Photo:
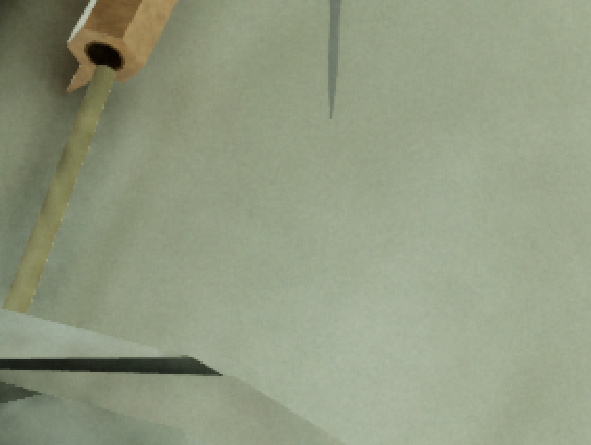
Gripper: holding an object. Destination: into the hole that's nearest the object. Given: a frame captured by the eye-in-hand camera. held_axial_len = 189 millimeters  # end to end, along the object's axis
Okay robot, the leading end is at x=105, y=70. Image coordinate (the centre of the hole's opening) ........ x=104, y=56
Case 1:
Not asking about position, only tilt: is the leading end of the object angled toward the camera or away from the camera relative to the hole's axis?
toward
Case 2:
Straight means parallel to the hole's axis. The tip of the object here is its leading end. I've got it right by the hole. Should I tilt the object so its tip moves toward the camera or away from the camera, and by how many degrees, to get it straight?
Tip away from the camera, 5°
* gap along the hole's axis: 0.0027 m
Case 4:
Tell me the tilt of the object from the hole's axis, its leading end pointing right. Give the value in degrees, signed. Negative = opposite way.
-6
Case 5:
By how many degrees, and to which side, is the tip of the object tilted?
6° to the left
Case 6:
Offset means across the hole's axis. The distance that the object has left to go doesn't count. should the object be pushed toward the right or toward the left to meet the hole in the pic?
toward the left
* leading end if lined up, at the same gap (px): x=99, y=65
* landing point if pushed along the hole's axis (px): x=110, y=61
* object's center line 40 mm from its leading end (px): x=39, y=244
